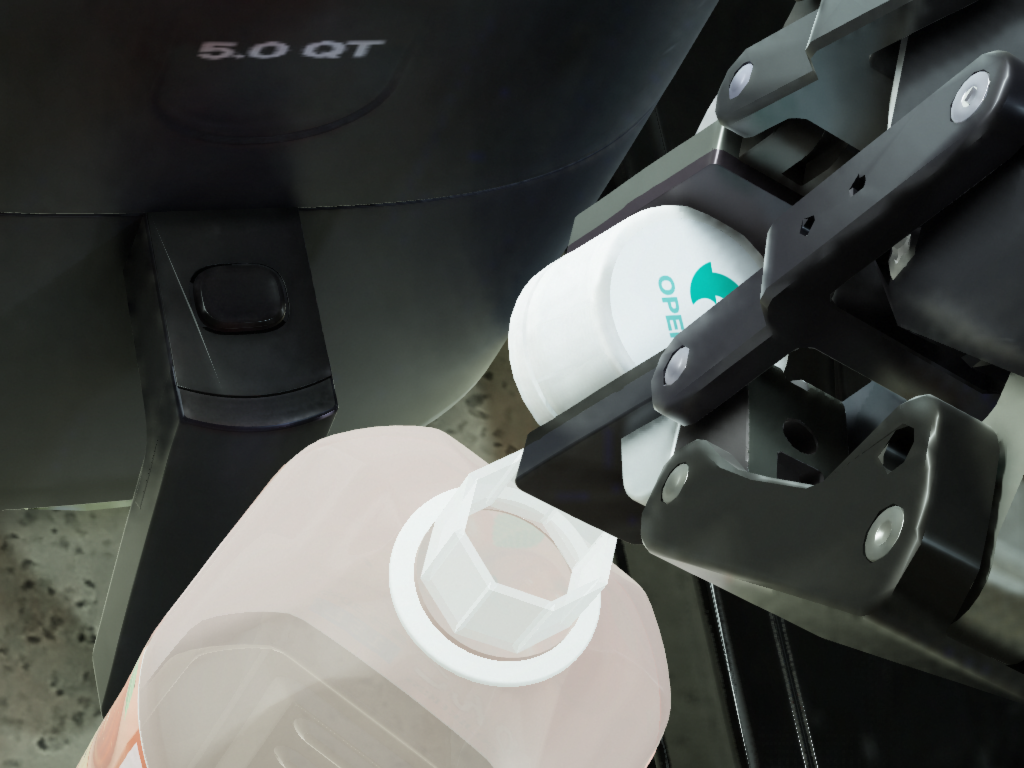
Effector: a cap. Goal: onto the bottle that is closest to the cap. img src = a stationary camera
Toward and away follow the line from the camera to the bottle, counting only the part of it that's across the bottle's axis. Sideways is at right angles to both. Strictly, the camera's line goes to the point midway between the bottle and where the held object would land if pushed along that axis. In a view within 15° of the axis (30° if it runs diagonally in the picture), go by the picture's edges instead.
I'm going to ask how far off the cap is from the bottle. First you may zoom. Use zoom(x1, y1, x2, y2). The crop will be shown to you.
zoom(380, 160, 900, 680)
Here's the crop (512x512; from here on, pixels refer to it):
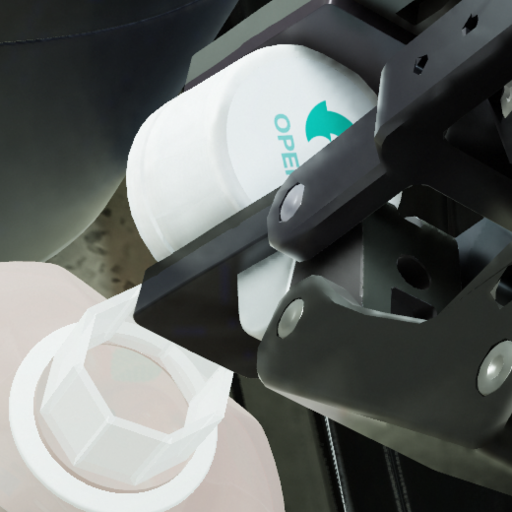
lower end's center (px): x=224, y=199
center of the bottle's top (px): x=155, y=362
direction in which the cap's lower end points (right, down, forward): [-0.50, 0.33, 0.80]
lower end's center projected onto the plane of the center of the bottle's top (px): x=145, y=301
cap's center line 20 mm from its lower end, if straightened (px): x=276, y=132
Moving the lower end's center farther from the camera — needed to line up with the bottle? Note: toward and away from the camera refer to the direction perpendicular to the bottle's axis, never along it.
no
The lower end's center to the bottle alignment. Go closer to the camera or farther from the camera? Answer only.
closer
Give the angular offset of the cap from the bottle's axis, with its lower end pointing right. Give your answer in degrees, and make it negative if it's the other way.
-11.9
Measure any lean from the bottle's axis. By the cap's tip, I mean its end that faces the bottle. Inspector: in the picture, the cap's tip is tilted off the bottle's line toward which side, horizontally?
Left
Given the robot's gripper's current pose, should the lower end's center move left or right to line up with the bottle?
right
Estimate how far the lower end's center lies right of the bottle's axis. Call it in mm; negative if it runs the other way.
-6.7
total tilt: 12.5 deg
